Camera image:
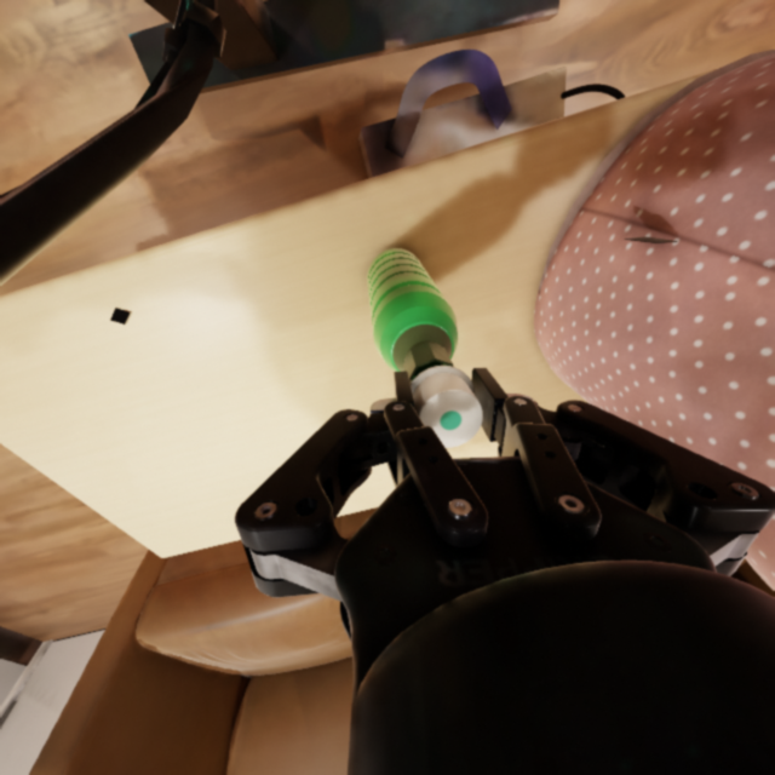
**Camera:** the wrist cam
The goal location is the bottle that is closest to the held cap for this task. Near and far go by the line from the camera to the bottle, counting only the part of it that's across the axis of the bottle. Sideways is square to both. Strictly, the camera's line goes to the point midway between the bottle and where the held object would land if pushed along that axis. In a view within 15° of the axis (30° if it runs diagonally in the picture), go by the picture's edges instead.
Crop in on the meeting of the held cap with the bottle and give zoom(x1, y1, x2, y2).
zoom(360, 300, 510, 450)
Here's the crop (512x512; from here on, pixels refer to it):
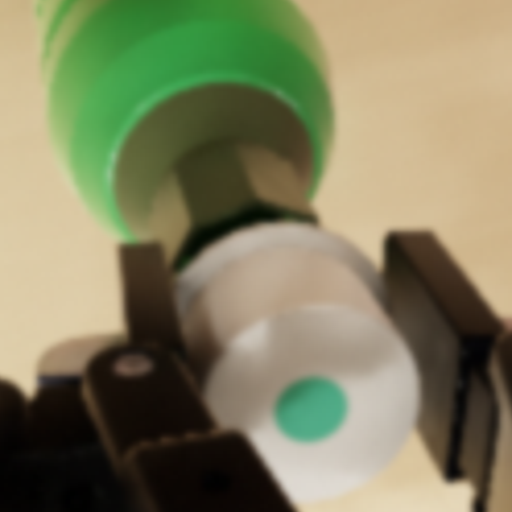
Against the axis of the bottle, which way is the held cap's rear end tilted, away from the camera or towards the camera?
Towards
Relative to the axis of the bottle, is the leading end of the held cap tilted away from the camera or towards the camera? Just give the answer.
Away
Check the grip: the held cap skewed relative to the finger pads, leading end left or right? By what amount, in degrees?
Left, 2°
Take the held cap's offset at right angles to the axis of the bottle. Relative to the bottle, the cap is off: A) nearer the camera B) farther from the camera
A
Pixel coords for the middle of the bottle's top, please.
(249, 275)
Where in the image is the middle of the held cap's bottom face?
(273, 332)
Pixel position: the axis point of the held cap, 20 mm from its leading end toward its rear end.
(305, 397)
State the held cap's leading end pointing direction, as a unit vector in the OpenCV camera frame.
[-0.07, -0.41, 0.91]
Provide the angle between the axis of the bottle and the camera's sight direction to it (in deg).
36°
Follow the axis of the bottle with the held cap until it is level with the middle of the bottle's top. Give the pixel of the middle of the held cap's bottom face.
(247, 263)
